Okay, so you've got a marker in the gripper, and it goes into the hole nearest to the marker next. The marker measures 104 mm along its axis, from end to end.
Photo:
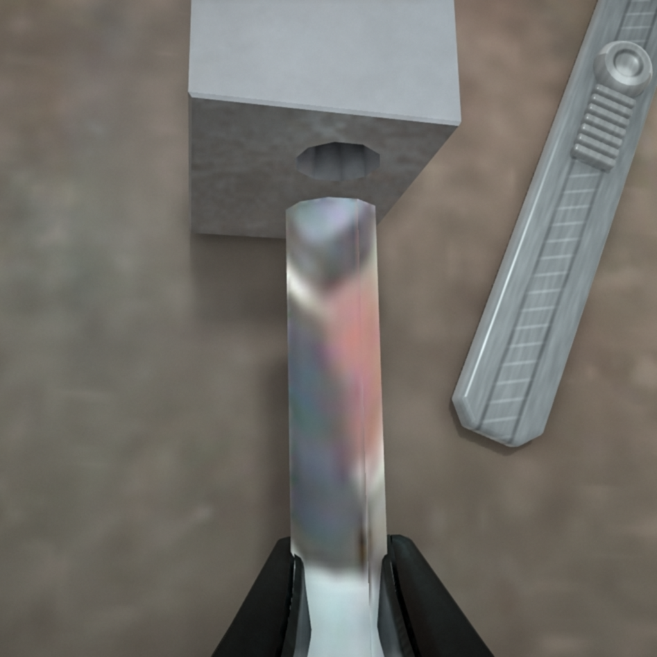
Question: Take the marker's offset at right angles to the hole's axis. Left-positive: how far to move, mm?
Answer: -1.2 mm

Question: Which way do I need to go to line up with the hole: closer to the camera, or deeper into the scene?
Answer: Deeper into the scene.

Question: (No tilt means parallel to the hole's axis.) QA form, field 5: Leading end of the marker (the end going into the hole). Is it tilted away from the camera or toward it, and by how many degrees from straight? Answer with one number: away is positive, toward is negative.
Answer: -4°

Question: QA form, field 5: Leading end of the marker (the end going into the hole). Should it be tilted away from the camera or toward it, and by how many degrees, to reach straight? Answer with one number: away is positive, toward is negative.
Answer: 4°
